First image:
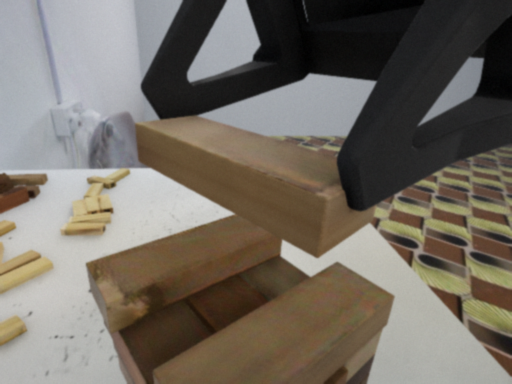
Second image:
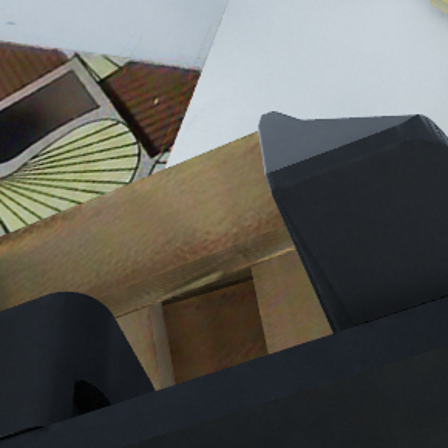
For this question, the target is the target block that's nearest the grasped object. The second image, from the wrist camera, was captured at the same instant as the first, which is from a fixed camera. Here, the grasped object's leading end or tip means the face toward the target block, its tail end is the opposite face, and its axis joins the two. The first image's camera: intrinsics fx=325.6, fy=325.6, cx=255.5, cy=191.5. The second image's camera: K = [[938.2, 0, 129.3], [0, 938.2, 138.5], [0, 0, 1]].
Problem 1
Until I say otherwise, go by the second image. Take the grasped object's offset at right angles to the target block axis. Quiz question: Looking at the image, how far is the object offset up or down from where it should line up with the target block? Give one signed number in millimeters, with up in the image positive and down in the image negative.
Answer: +2 mm
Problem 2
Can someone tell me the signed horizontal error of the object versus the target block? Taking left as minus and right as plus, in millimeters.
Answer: -2 mm
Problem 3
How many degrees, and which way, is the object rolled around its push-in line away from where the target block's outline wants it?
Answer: 5° counterclockwise.
